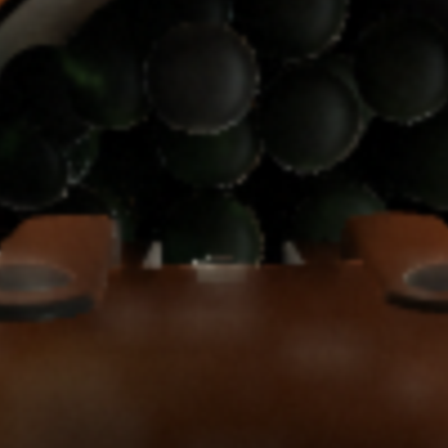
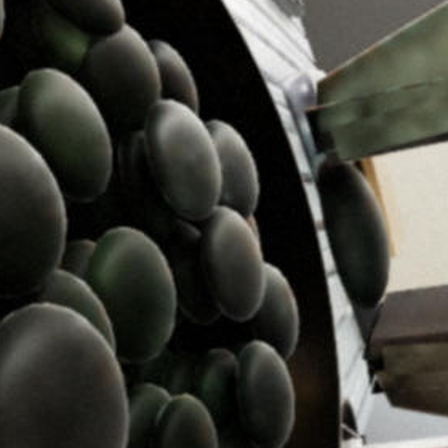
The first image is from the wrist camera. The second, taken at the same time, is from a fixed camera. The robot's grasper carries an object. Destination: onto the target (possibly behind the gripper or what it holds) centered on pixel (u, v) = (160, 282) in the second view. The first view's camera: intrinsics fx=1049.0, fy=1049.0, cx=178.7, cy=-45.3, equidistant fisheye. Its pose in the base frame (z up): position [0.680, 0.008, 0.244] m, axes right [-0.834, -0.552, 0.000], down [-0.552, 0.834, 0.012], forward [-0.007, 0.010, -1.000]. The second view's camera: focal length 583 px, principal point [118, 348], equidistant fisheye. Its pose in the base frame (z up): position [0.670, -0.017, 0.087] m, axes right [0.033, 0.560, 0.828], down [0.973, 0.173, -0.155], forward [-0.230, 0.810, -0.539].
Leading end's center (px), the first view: [220, 312]
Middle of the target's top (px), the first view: [213, 257]
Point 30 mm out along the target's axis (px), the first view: [219, 309]
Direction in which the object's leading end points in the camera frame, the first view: [-0.01, -0.02, 1.00]
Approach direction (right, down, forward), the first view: [0.00, -0.01, 1.00]
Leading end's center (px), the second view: [338, 235]
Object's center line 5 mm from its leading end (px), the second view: [373, 227]
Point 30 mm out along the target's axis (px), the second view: [357, 236]
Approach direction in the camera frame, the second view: [-0.83, 0.16, 0.54]
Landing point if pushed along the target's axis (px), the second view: [163, 277]
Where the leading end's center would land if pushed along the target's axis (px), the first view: [215, 265]

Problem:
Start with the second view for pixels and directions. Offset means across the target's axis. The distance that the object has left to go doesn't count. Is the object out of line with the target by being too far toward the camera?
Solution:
No

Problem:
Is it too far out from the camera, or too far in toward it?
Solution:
Too far out from the camera, 1.5 mm.
